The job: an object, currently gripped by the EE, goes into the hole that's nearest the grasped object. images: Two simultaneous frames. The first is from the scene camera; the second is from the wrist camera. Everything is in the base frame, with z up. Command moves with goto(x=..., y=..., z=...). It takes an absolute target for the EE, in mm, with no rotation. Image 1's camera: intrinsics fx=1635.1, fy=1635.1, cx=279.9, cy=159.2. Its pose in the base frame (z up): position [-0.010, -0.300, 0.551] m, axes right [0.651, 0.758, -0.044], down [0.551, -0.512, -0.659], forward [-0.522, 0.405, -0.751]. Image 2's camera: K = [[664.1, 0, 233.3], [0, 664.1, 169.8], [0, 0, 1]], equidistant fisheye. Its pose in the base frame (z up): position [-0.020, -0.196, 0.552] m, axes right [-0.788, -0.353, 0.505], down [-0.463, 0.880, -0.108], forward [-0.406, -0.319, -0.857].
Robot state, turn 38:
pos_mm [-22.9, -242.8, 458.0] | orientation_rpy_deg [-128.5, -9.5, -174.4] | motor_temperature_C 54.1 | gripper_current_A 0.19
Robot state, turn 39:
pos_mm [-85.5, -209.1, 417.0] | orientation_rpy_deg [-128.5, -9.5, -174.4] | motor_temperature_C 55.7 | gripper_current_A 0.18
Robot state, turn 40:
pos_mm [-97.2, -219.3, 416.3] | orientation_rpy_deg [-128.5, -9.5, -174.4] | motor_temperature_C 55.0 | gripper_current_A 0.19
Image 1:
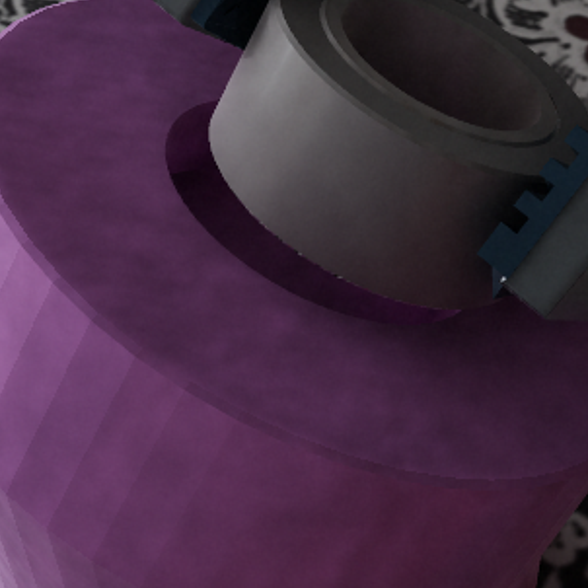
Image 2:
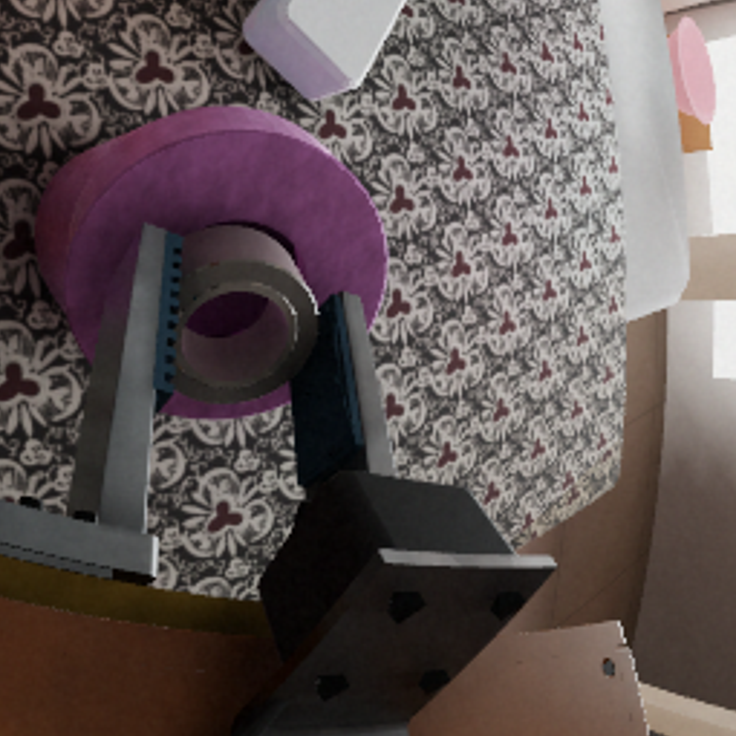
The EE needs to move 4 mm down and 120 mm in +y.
goto(x=-97.2, y=-99.3, z=412.3)
